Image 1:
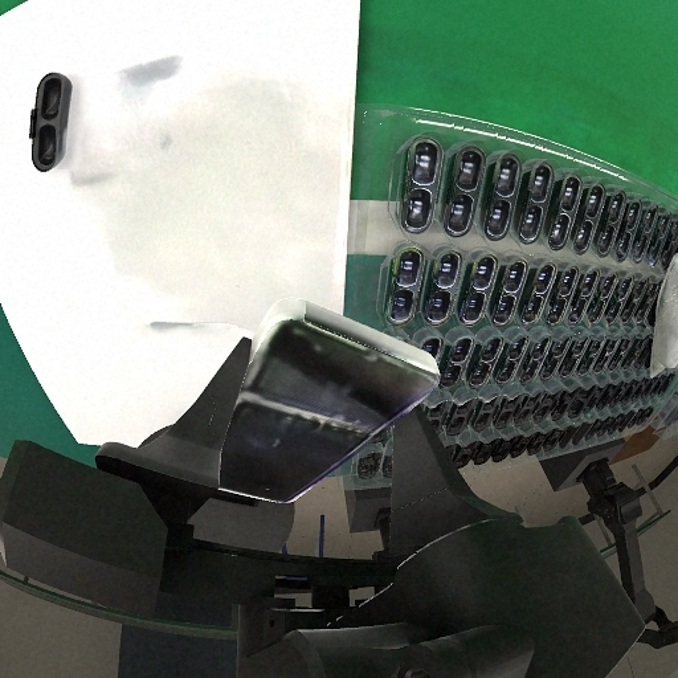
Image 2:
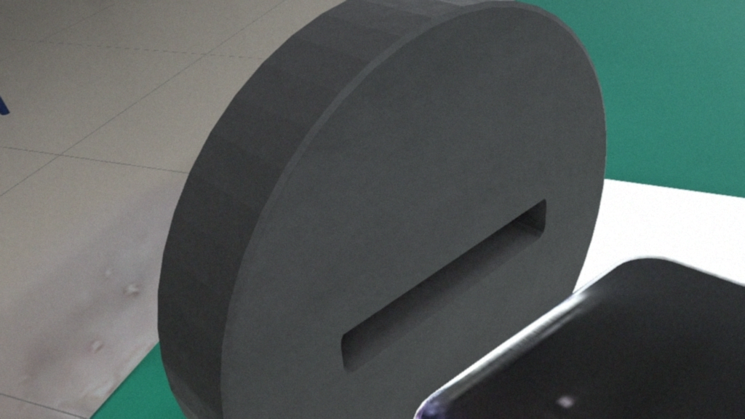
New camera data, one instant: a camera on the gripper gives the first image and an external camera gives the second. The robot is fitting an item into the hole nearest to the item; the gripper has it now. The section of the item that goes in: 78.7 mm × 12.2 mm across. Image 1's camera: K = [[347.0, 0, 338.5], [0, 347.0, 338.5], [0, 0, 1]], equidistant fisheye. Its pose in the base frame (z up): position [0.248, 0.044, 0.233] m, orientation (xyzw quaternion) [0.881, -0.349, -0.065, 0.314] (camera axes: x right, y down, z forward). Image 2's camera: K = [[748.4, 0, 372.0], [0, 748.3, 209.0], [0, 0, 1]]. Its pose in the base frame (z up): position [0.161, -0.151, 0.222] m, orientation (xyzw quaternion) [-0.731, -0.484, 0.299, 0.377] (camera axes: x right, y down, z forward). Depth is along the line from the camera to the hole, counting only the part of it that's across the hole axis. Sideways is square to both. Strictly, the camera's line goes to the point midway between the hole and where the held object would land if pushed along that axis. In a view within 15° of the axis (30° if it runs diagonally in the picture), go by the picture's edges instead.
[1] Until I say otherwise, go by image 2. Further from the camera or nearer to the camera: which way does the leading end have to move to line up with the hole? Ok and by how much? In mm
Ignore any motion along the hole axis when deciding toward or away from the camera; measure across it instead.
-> further, 18 mm
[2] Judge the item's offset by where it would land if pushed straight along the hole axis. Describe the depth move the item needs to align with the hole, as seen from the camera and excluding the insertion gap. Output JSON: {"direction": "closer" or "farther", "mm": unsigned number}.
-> {"direction": "farther", "mm": 18}
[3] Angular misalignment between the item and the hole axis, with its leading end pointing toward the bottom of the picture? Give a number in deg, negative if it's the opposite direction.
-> 2.3
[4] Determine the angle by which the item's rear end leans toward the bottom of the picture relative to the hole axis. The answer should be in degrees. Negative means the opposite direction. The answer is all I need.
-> -2.3
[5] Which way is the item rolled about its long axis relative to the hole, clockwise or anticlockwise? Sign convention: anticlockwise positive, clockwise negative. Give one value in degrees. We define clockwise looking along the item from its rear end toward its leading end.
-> 0.0
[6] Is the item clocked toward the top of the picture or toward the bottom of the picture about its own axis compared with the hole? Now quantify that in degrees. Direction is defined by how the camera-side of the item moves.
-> 0.0 degrees
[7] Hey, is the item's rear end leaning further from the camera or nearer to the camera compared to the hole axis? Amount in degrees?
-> nearer, 7.7 degrees
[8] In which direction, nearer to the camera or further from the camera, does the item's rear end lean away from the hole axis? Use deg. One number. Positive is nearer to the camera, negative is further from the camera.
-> 7.7
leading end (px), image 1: (240, 487)
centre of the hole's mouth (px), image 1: (212, 491)
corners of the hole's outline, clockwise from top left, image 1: (166, 472), (259, 493), (258, 507), (163, 486)
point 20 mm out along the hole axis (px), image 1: (216, 480)
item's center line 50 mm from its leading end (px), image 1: (263, 462)
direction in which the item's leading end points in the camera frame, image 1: [-0.50, 0.64, 0.58]
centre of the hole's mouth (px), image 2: (455, 279)
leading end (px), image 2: (529, 342)
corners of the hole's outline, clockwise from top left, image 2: (339, 337), (547, 196), (544, 234), (345, 378)
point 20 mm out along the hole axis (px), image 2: (516, 312)
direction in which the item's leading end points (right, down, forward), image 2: [-0.62, -0.27, 0.74]
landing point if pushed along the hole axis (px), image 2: (411, 275)
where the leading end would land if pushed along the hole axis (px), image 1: (230, 506)
